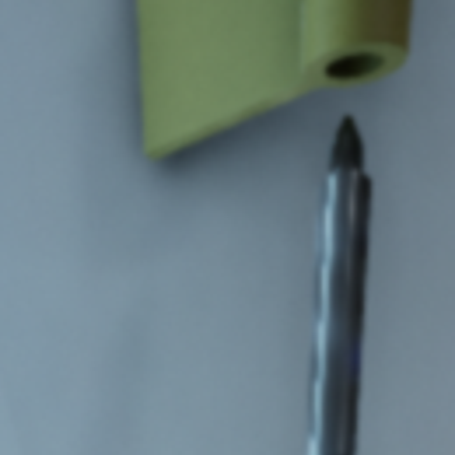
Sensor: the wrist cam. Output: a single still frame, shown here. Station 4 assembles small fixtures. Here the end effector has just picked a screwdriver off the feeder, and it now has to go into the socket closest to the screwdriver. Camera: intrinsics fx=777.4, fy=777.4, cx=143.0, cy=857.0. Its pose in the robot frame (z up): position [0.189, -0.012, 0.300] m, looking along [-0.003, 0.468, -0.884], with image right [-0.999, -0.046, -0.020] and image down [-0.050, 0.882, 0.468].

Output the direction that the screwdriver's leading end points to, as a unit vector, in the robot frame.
[0.03, -0.95, -0.32]
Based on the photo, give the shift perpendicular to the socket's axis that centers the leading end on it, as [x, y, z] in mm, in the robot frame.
[-0.5, -0.1, 0.5]
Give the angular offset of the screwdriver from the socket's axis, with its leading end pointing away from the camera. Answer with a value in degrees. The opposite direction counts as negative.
19.2
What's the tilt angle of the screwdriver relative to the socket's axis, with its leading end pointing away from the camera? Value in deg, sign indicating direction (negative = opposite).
19.2
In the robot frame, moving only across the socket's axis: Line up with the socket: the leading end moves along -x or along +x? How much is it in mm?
-x, 1 mm
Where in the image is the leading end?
(348, 116)
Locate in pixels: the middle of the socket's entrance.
(354, 66)
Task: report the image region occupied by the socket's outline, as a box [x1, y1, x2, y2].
[324, 53, 384, 78]
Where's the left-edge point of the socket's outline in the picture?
(324, 71)
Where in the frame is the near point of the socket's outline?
(354, 54)
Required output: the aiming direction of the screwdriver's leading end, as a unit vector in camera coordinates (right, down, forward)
[0.02, -0.99, -0.16]
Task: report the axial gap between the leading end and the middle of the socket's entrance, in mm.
6 mm
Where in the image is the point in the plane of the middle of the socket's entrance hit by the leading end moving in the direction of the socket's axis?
(350, 67)
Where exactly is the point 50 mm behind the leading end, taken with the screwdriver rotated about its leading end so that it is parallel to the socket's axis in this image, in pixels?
(334, 433)
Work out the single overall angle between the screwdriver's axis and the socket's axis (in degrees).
19.2 degrees
